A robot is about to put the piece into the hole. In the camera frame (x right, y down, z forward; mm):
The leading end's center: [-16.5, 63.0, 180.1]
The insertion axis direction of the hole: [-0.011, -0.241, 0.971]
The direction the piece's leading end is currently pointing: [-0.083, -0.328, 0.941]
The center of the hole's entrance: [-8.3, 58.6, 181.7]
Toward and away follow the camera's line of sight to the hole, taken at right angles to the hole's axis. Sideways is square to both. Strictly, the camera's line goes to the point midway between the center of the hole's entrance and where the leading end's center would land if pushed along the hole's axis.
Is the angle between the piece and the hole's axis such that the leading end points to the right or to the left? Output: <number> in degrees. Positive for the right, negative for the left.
-5
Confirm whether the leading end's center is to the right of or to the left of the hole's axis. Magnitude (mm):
left, 8 mm
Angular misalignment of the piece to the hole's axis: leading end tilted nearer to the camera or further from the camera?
nearer
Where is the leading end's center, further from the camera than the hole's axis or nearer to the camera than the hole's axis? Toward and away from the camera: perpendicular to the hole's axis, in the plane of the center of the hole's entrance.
further
